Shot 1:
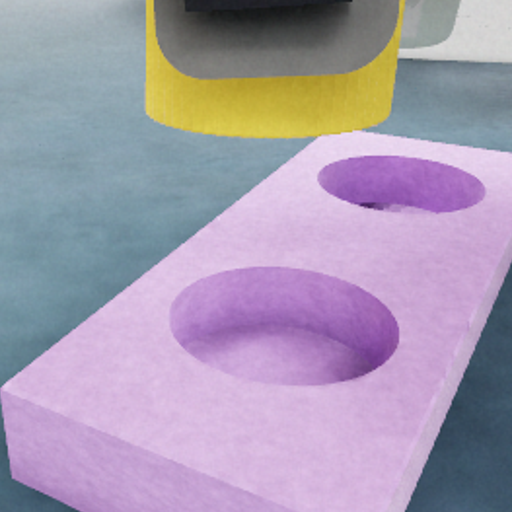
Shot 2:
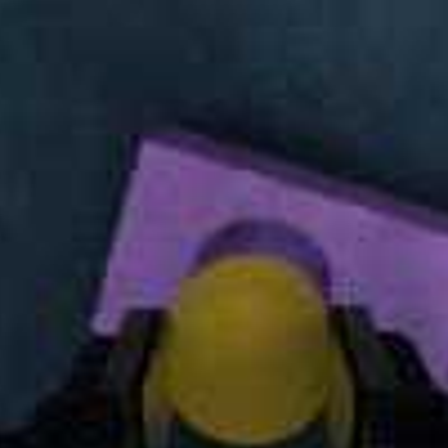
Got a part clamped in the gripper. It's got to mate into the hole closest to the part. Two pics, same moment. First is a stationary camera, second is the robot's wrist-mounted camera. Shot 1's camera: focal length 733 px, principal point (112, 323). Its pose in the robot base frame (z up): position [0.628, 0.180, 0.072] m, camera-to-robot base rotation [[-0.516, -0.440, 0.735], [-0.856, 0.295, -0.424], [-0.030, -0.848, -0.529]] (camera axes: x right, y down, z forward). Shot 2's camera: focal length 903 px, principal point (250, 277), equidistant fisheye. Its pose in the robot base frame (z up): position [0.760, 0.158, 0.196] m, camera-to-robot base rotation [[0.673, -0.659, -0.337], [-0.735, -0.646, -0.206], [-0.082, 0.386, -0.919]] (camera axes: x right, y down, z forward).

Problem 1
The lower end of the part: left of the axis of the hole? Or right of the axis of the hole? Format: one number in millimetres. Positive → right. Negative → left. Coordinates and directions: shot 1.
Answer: -4.7

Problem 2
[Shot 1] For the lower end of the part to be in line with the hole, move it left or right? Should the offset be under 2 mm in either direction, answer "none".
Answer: Right

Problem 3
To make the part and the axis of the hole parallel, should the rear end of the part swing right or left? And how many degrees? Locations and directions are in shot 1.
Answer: 1° right

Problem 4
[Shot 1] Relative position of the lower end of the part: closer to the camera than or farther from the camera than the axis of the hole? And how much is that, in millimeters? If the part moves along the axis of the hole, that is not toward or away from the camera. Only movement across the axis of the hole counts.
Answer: 0.5 mm farther

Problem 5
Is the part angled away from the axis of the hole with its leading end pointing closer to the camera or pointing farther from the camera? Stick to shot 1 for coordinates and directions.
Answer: Closer

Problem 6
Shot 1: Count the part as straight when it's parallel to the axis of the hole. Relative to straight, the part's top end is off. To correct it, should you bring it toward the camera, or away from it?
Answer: toward
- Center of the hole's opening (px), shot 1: (280, 318)
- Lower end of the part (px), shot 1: (264, 110)
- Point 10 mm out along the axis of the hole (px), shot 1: (287, 256)
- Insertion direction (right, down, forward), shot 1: [0.03, 0.85, 0.53]
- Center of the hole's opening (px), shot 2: (260, 288)
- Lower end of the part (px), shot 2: (249, 328)
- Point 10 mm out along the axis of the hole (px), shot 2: (256, 307)
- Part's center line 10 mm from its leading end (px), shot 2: (248, 352)
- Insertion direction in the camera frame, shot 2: [0.08, -0.39, 0.92]
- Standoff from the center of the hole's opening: 29.7 mm
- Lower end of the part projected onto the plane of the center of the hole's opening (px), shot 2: (260, 268)
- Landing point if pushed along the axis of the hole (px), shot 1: (248, 314)

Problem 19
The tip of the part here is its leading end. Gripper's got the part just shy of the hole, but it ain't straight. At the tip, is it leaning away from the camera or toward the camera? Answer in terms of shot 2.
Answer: Away

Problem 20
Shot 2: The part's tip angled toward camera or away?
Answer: away
